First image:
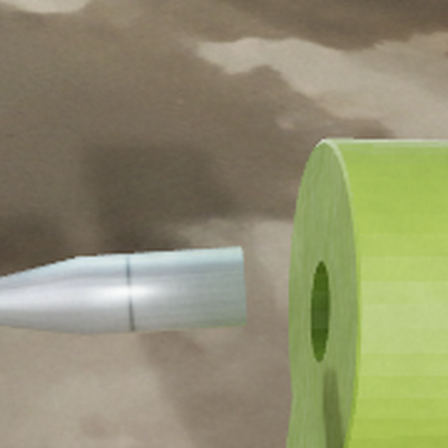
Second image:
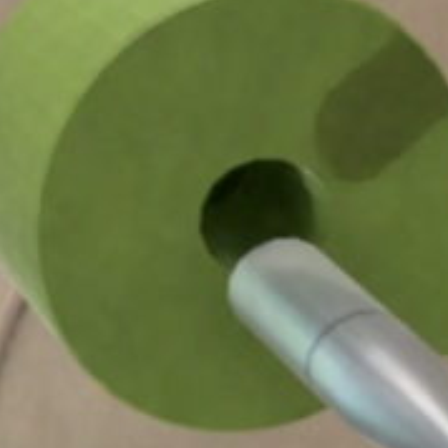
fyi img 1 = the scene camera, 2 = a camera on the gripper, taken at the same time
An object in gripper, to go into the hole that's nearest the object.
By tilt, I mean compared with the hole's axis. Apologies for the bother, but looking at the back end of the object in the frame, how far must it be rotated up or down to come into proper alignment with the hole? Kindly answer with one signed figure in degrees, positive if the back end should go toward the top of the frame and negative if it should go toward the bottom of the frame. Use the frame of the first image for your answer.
+5°
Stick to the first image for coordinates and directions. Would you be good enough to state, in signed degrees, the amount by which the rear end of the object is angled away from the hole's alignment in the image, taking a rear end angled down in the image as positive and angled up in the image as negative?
+5°
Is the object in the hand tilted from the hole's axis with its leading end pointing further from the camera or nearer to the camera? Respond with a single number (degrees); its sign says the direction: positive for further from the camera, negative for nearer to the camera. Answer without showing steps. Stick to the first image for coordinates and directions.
-9
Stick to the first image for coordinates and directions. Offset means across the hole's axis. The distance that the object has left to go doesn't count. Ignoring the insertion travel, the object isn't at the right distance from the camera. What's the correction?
Bring it closer to the camera.
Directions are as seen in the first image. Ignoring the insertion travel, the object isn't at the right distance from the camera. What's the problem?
It's too far from the camera.
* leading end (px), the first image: [245, 286]
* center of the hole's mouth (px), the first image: [320, 311]
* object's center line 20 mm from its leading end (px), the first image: [137, 295]
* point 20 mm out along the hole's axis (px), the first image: [213, 311]
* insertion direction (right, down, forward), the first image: [0.98, 0.00, 0.18]
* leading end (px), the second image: [278, 283]
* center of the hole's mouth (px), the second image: [267, 219]
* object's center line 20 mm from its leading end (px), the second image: [358, 356]
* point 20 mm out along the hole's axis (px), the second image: [327, 268]
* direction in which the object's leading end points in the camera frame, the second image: [-0.58, -0.50, 0.65]
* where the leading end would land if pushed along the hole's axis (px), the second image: [239, 249]
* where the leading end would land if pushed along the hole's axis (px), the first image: [317, 286]
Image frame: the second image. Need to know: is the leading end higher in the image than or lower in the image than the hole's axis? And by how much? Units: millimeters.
lower, 4 mm
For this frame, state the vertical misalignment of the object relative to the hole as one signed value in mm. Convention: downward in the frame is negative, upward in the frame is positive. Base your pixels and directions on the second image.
-4 mm
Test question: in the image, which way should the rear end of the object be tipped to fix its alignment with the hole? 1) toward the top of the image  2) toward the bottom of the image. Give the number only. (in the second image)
1
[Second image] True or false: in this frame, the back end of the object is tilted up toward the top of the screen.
False
